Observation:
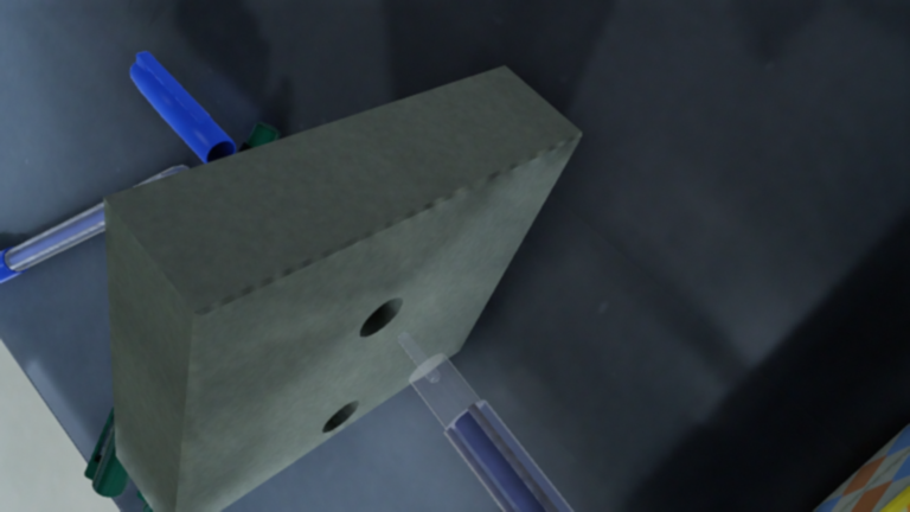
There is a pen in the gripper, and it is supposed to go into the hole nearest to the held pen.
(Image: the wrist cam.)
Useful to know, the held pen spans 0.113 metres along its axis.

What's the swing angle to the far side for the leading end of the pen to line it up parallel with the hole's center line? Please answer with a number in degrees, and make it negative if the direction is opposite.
-1
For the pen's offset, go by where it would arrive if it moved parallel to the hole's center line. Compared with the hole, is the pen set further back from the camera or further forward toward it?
Further forward
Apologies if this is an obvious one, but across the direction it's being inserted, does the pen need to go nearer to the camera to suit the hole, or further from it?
further
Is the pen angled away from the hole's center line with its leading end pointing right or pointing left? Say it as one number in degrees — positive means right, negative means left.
4
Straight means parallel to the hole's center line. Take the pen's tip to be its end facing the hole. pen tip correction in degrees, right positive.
-4
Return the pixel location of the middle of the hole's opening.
[381, 317]
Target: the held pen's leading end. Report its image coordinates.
[401, 334]
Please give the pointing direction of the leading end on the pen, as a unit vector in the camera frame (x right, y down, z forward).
[-0.61, -0.71, 0.35]
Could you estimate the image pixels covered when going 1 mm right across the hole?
5.4
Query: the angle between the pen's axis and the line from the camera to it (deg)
71°
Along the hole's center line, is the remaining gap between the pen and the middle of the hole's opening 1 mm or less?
No
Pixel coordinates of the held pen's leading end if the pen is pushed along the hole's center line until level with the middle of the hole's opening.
[376, 306]
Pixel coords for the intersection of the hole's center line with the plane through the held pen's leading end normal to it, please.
[405, 343]
